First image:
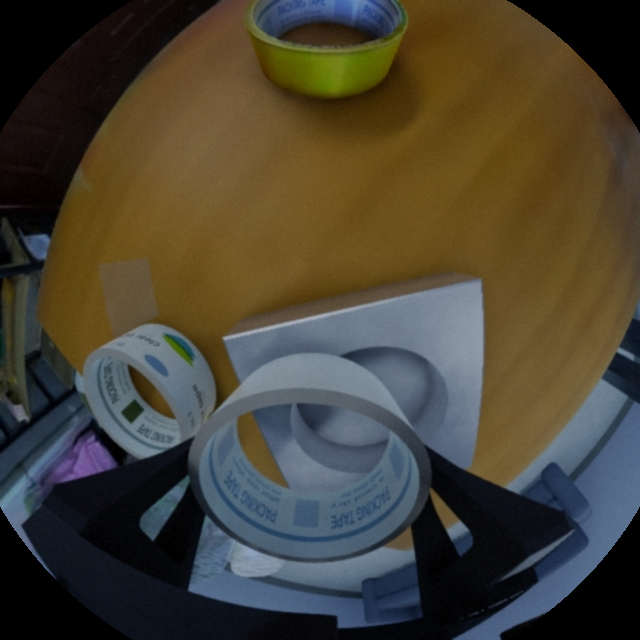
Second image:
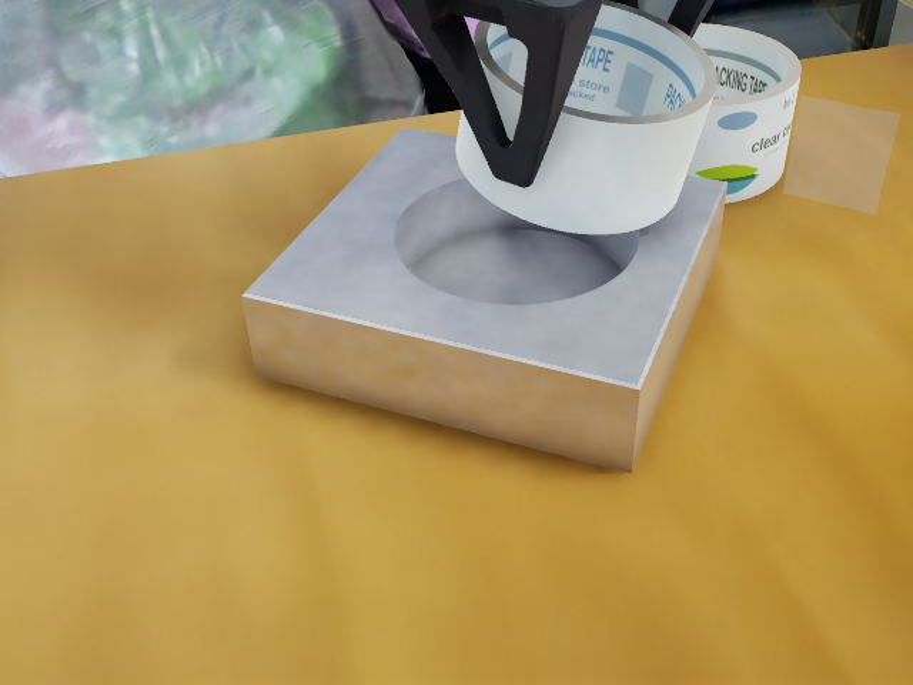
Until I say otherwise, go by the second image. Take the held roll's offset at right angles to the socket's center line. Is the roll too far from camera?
Yes
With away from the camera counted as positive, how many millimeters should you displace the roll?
-26.2 mm
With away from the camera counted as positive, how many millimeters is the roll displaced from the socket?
26.2 mm
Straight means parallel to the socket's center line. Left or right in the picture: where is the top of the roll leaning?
Right
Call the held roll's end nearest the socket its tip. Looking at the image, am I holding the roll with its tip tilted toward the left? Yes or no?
Yes
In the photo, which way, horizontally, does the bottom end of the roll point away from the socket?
Left
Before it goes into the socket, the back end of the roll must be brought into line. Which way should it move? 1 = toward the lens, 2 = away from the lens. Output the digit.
2
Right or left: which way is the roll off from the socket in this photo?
It's off to the right.
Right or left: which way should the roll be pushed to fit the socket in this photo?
It should be pushed to the left.
